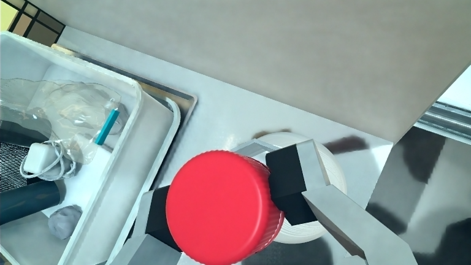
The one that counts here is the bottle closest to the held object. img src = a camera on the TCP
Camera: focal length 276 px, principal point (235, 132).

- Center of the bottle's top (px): (254, 174)
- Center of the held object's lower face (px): (238, 203)
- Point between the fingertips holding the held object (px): (230, 173)
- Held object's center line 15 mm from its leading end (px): (221, 205)
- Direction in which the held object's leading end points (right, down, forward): [0.34, 0.21, 0.91]
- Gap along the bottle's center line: 3.9 mm
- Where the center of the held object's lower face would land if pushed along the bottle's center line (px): (242, 203)

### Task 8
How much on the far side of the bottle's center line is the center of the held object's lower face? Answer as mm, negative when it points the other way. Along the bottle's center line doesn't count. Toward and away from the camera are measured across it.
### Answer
+2.7

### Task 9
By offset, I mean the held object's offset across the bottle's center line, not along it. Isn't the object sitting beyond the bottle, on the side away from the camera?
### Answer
Yes

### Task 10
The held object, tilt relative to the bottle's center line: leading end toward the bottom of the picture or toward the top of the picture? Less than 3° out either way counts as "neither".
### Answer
neither

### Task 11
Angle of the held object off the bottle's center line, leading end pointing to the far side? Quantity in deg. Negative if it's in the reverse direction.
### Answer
0
